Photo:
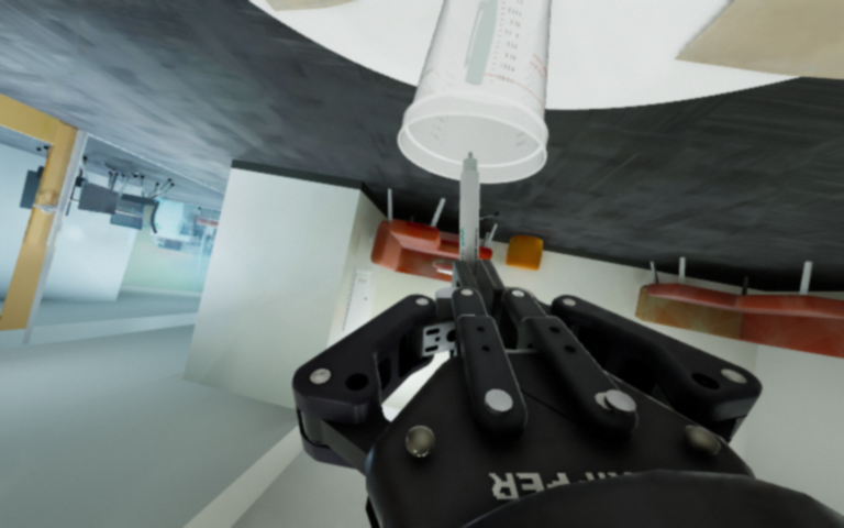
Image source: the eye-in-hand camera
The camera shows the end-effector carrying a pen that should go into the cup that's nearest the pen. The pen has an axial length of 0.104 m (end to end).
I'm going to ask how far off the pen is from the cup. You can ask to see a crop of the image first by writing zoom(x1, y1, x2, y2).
zoom(320, 0, 640, 320)
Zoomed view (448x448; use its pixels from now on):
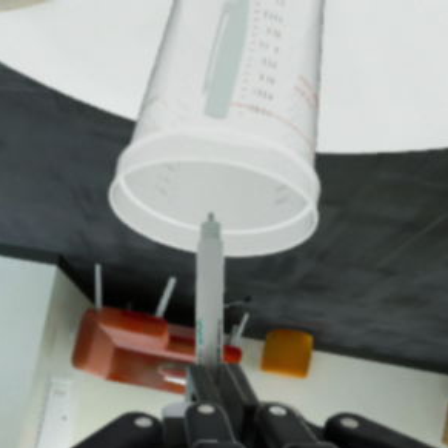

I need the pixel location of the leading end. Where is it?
x=210, y=212

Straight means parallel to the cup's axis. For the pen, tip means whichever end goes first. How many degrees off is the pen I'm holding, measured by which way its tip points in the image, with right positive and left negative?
-9°

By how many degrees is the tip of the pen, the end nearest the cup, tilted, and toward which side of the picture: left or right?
9° to the left

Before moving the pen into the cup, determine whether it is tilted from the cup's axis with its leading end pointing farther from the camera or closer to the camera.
Farther

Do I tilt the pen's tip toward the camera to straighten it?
Yes.

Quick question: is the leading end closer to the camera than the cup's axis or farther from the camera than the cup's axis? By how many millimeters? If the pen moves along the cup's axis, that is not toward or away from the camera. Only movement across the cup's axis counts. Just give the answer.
Closer, 7.4 mm

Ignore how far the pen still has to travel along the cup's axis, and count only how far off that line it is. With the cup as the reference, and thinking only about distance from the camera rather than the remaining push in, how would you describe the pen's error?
Closer to the camera than the target

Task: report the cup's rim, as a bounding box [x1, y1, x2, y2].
[111, 161, 314, 255]

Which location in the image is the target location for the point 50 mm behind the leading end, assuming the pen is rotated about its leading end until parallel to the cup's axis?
x=190, y=321

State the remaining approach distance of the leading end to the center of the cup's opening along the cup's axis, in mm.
0.5 mm

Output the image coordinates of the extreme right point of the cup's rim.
x=309, y=233

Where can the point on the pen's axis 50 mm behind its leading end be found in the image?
x=209, y=319

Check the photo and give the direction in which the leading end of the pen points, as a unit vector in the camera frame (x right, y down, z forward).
[0.04, -0.98, 0.20]

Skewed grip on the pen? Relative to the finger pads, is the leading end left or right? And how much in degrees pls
Right, 2°

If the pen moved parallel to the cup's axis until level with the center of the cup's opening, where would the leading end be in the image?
x=211, y=211

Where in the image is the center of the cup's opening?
x=209, y=218
